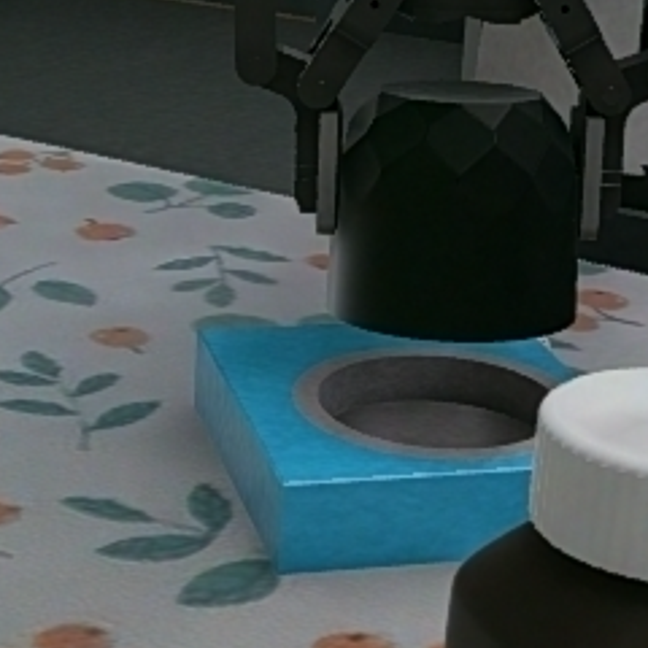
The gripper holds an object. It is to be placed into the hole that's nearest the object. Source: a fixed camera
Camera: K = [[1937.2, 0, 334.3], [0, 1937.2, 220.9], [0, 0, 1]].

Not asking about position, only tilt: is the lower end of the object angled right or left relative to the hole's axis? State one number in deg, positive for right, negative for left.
1

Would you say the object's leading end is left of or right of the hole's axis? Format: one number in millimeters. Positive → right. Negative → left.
1.7

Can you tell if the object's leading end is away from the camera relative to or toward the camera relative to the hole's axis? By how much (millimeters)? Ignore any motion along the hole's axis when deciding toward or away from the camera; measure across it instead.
Unclear from this view: somewhere between 19.0 mm toward and 8.0 mm toward. A closer look or another angle would help.

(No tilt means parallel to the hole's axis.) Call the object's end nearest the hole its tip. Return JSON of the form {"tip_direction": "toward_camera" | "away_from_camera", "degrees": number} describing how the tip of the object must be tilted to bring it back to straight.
{"tip_direction": "away_from_camera", "degrees": 5}

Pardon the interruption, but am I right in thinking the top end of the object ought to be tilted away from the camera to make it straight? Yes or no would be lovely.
No

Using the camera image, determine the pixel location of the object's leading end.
(450, 309)

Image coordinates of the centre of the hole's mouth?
(438, 399)

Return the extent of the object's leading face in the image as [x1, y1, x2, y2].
[325, 279, 576, 342]

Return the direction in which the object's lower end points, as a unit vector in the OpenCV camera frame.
[-0.03, 0.98, 0.21]

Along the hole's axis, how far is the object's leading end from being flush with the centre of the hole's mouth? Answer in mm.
35.4 mm

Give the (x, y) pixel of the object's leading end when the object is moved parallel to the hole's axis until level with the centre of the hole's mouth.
(442, 416)

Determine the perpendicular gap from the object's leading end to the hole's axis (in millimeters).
13.9 mm
